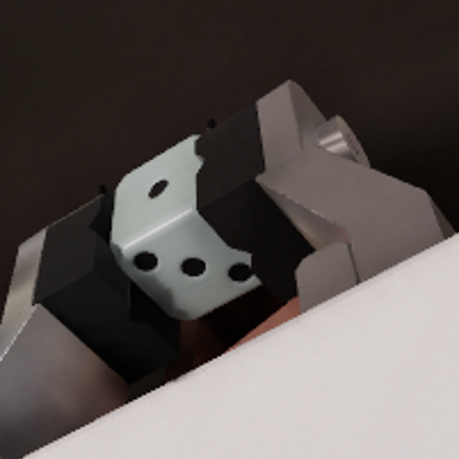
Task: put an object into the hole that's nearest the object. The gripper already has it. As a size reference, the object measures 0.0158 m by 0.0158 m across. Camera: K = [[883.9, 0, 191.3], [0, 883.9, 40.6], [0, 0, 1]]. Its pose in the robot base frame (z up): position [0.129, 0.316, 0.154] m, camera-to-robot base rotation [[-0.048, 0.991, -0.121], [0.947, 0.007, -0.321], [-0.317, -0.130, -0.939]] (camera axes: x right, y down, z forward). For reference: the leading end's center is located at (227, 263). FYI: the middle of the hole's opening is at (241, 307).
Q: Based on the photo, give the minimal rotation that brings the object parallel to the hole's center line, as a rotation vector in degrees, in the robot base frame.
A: [12, -11, 5]
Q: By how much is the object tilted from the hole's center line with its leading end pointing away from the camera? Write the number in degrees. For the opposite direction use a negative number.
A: 17
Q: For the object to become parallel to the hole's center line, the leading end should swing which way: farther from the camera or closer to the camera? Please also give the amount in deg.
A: closer, 17°
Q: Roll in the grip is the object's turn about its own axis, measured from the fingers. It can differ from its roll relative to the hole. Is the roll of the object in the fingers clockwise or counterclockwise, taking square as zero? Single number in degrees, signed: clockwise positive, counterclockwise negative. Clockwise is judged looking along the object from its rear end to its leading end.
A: 1
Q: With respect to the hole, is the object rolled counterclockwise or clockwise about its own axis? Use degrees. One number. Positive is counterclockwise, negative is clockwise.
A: -9
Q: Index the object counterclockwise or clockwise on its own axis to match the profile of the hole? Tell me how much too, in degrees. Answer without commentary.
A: counterclockwise, 9°
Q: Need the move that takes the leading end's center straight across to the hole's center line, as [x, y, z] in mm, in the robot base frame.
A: [1.8, -1.6, 0.7]
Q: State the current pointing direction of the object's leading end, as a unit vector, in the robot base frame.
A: [0.63, 0.43, -0.65]
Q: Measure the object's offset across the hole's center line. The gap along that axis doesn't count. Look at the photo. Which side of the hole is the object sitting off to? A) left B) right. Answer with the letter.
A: B
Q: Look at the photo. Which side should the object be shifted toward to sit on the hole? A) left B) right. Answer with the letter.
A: A
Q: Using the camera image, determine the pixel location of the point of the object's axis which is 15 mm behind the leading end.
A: (160, 191)
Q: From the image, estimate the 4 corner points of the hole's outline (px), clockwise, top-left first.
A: (198, 313), (285, 244), (292, 299), (192, 377)
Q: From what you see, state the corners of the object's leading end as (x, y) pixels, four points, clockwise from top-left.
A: (180, 249), (271, 198), (281, 279), (179, 332)
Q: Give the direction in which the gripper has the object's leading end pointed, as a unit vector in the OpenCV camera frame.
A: [0.58, 0.71, 0.39]
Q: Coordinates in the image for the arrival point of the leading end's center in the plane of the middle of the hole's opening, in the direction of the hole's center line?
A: (255, 293)
